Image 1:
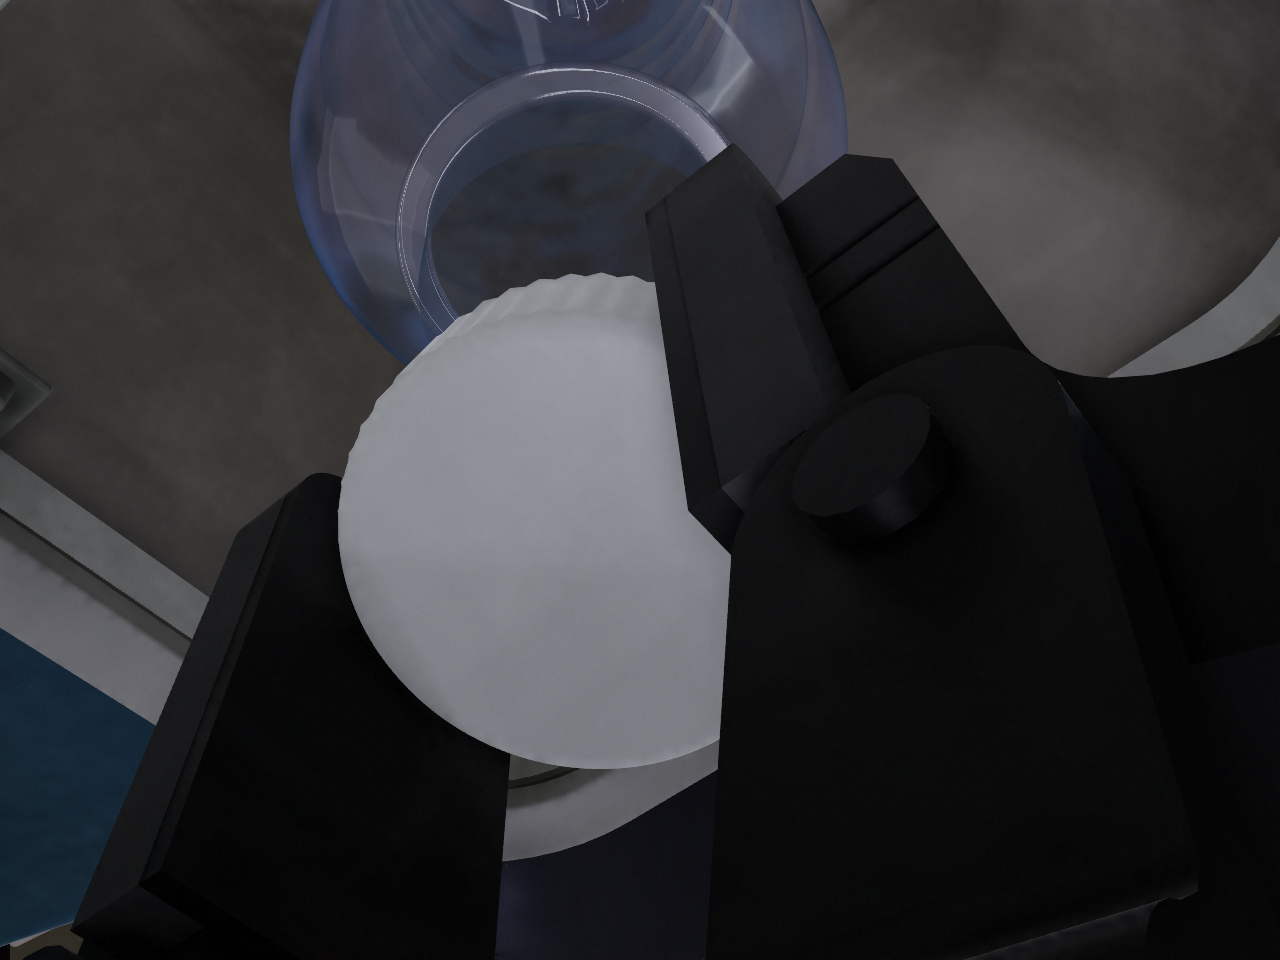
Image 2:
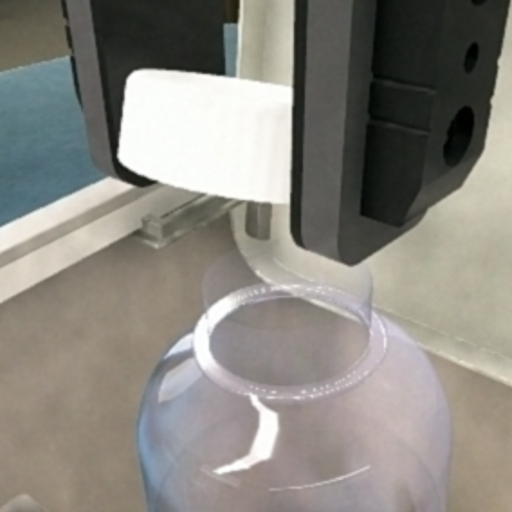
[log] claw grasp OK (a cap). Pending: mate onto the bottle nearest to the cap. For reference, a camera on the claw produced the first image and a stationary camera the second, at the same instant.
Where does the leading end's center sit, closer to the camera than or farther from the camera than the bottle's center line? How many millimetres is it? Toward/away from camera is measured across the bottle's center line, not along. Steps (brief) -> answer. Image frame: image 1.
Image 1: leading end at (603, 497), bottle at (578, 246)
Image 2: leading end at (238, 173), bottle at (288, 332)
Let g be the gap along the axis, d the offset away from image 1's camera, and s the offset to the right in image 1
s ≈ 0.2 mm
In image 1 it looks 17.2 mm out along the axis: 0.42 g + 0.91 d = 17.2
In image 2 it looks 21.3 mm out along the axis: 0.8 g - 0.15 d - 0.59 s = 21.3
Solving: g = 27.9 mm, d = 6.0 mm
So: farther, 6.0 mm
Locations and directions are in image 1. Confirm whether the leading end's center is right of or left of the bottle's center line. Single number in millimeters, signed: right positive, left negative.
0.2
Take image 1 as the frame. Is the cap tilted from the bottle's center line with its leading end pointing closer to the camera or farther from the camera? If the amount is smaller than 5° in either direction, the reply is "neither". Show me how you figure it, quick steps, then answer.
Leading end at (603, 497)
10 mm back along its center line: (579, 556)
If it were straight, that would be at (612, 591)
The difference has a component of 32.3 px closer to the camera
At about 12.35 px/mm, that's 32.3 / 12.35 = 2.6 mm
Its rear end leans asin(2.6 / 10) = 15° that way, so its leading end points farther from the camera
So: farther
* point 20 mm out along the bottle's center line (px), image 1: (588, 364)
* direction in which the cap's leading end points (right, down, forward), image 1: [0.12, -0.35, 0.93]
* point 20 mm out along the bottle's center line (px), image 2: (283, 219)
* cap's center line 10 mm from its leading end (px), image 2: (249, 95)
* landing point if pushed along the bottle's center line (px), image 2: (252, 340)
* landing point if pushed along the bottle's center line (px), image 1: (586, 309)
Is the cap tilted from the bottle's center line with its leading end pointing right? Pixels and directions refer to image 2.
no
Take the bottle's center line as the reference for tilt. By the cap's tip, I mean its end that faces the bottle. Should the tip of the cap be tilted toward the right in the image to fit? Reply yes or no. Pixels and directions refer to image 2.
yes
